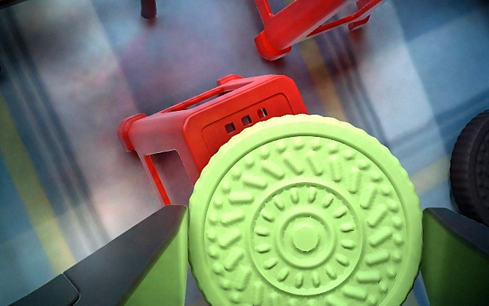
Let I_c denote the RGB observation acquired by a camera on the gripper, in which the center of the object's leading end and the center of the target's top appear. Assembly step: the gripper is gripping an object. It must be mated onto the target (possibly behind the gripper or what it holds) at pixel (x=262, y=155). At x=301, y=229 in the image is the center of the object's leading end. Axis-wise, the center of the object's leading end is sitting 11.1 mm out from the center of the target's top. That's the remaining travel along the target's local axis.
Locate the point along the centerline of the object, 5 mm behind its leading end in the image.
x=304, y=235
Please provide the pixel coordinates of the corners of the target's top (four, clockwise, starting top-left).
x=174, y=118, x=291, y=67, x=342, y=188, x=231, y=247
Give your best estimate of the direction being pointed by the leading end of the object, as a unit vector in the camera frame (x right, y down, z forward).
[0.00, -0.10, 0.99]
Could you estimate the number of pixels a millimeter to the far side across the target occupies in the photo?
4.4
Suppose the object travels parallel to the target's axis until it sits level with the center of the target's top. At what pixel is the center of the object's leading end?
x=278, y=225
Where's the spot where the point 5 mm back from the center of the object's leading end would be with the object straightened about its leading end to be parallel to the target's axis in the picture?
x=313, y=231
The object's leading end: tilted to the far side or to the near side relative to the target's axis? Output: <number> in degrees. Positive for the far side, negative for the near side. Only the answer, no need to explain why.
21
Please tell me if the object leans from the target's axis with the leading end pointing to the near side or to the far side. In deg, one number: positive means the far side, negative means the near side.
21
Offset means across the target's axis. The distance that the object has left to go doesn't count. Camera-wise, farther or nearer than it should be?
Farther
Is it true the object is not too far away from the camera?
No
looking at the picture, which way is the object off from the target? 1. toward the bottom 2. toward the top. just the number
1
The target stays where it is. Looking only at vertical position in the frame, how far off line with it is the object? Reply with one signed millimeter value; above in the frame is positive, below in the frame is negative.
-14.7 mm
